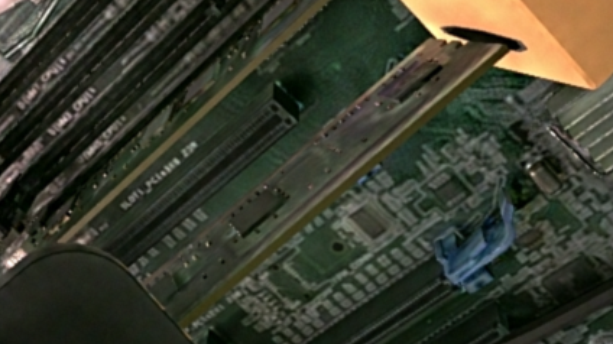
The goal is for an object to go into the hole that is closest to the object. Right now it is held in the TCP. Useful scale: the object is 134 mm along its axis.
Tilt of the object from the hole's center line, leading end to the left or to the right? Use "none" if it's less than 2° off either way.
Right
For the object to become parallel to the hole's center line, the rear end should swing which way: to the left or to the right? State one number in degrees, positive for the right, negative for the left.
5
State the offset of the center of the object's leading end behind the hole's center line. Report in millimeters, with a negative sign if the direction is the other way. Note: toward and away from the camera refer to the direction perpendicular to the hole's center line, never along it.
1
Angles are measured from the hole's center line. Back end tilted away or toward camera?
toward
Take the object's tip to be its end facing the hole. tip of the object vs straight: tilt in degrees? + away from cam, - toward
+6°
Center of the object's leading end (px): (466, 43)
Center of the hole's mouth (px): (479, 37)
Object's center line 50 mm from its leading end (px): (250, 227)
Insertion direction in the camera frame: [0.69, -0.72, -0.13]
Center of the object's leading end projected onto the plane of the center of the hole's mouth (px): (475, 34)
